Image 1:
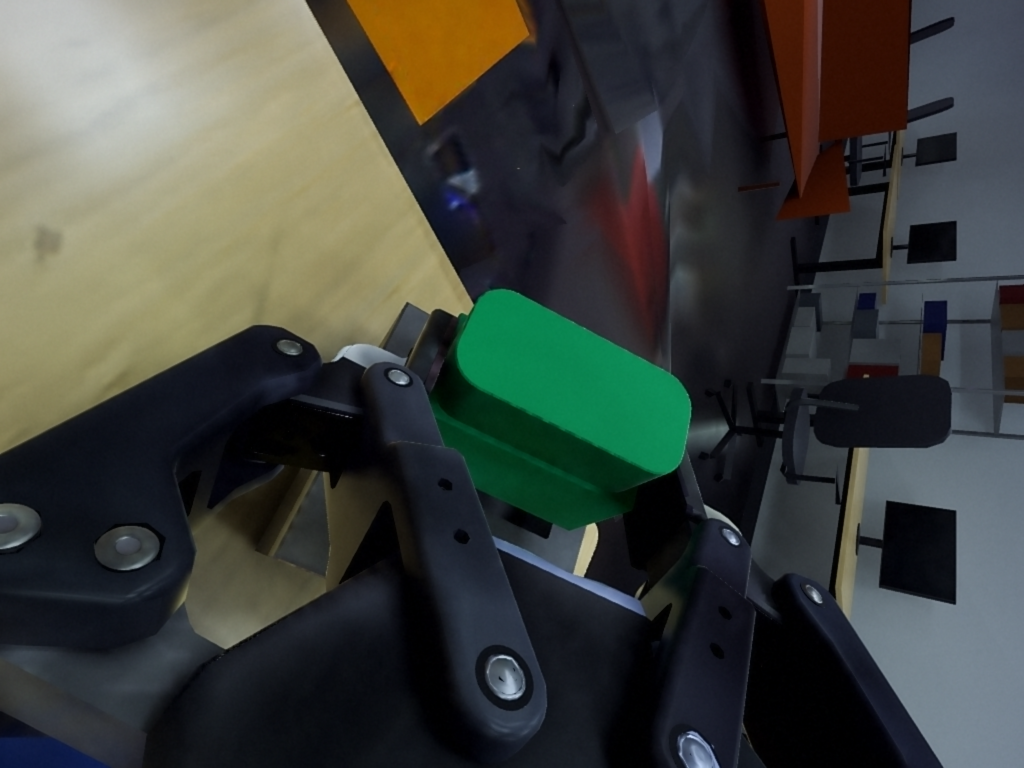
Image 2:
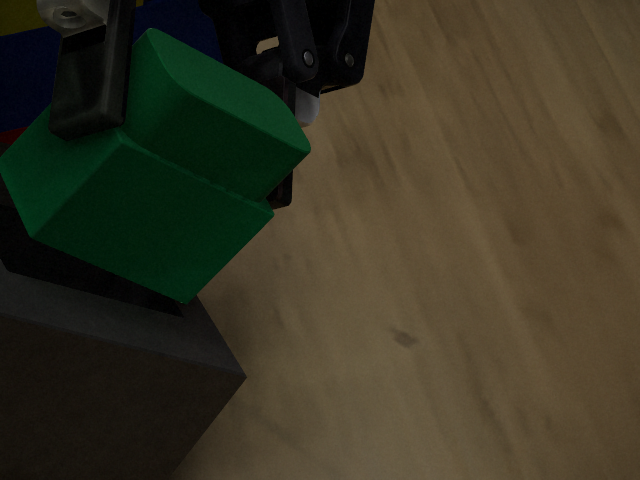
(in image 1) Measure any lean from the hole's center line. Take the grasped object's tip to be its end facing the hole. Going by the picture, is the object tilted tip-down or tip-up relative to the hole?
tip-down

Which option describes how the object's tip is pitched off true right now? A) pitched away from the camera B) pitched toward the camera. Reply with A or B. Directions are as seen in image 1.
A

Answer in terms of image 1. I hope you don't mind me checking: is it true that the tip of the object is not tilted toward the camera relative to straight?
Yes

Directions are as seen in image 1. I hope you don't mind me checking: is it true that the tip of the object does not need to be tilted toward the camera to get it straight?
No

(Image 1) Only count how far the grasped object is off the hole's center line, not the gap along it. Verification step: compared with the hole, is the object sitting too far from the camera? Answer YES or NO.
YES

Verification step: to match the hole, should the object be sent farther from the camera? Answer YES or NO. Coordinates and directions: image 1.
NO
